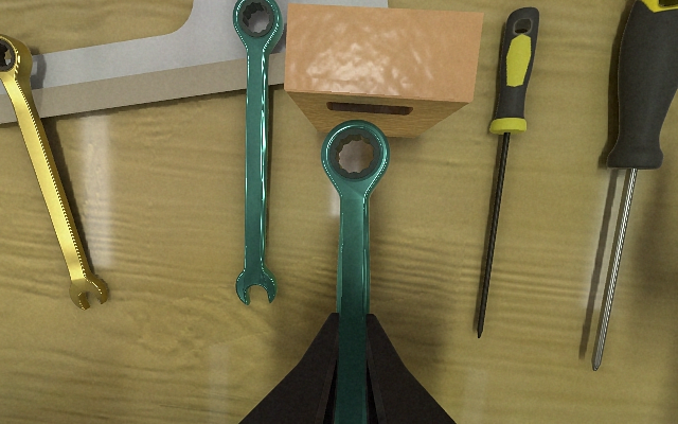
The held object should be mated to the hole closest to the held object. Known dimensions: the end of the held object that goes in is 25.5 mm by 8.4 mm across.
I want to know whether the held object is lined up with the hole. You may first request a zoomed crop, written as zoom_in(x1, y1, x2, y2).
zoom_in(210, 64, 570, 424)
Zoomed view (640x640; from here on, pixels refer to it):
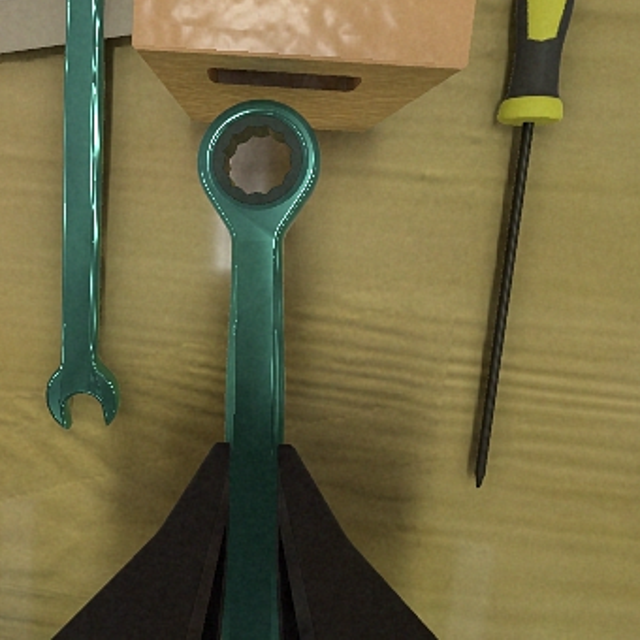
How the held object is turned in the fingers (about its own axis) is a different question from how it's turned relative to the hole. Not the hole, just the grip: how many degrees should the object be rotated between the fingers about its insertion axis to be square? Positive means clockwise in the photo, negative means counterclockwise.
6.3°
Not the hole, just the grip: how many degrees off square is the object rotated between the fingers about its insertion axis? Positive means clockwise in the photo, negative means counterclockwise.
-6.3°
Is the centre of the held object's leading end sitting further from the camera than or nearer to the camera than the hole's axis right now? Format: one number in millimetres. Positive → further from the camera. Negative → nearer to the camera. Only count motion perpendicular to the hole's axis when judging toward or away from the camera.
3.4
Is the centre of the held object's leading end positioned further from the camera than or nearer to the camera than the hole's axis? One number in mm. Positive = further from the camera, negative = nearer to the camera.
3.4
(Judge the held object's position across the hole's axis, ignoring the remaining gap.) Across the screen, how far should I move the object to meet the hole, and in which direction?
4.3 mm to the right
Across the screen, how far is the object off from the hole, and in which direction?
4.3 mm to the left
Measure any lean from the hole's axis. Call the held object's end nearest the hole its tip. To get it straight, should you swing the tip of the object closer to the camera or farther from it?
closer
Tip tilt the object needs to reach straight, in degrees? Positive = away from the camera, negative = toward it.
-8.2°
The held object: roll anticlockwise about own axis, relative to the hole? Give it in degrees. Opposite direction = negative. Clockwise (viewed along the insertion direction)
6.8
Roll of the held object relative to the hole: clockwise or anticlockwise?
Anticlockwise
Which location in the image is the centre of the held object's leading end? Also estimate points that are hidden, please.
(260, 103)
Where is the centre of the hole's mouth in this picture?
(282, 80)
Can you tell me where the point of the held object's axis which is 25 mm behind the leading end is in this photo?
(258, 222)
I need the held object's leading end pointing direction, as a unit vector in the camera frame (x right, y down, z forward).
[0.02, -1.00, 0.02]
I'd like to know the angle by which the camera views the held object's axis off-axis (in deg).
71.3 deg
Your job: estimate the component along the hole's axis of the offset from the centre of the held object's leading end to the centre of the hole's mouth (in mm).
4.1 mm
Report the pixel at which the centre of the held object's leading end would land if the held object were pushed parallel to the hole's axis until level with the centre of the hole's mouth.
(261, 83)
